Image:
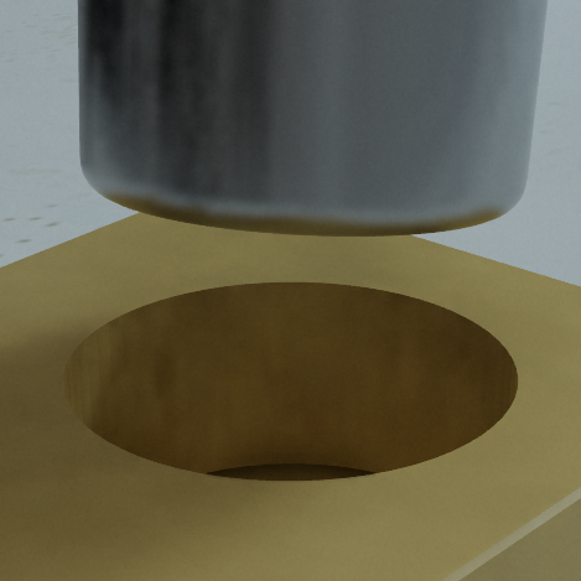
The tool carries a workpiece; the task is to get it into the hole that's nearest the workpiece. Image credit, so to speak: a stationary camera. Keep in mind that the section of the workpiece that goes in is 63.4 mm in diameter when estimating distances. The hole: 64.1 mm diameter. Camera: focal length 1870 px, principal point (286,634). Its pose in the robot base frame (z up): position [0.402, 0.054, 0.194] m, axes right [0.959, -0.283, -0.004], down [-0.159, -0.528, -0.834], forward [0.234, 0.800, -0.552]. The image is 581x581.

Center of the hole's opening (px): (290,371)
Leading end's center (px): (302,195)
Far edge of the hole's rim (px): (290,282)
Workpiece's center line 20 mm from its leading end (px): (309,48)
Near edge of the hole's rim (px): (289,481)
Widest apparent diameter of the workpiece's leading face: 430 px
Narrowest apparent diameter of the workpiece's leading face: 80 px
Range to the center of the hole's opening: 26.7 cm
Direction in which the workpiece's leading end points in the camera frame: [-0.05, 0.92, 0.40]
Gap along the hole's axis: 21.1 mm
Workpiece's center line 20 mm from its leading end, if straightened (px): (302,53)
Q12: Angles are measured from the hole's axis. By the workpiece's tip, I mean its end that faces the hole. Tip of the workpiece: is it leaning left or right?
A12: Left.
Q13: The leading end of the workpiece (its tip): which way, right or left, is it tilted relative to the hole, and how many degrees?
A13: Left, 3°
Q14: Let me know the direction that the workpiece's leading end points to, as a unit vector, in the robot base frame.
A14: [-0.10, -0.15, -0.98]
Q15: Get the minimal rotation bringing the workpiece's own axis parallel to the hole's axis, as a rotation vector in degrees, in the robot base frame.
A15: [9, -6, 0]
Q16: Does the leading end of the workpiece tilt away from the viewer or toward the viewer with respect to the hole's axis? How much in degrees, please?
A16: Toward, 10°
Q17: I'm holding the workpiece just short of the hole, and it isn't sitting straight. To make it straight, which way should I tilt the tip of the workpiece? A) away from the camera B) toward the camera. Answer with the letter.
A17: A
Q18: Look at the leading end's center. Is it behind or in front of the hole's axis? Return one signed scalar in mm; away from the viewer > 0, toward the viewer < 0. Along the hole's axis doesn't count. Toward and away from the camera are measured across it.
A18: 13.0
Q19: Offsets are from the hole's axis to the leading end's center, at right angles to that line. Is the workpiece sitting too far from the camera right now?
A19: Yes
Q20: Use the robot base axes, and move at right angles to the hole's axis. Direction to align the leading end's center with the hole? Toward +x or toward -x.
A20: -x
